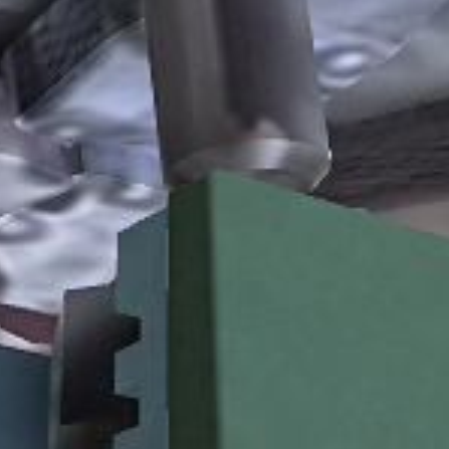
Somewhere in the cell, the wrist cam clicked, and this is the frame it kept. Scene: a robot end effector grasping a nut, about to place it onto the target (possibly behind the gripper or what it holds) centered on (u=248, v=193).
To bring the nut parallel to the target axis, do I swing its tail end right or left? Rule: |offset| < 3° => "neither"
Right
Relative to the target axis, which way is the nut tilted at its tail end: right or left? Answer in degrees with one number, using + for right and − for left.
-6.9
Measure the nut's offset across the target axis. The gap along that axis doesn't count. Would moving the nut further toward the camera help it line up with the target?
Yes
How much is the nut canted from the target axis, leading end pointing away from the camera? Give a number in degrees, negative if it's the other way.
+1.8
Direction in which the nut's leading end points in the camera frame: [0.00, -0.91, 0.42]
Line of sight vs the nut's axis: 70.2°
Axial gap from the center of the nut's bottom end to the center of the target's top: 6.9 mm
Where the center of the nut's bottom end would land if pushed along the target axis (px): [202, 208]
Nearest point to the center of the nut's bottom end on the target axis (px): [264, 315]
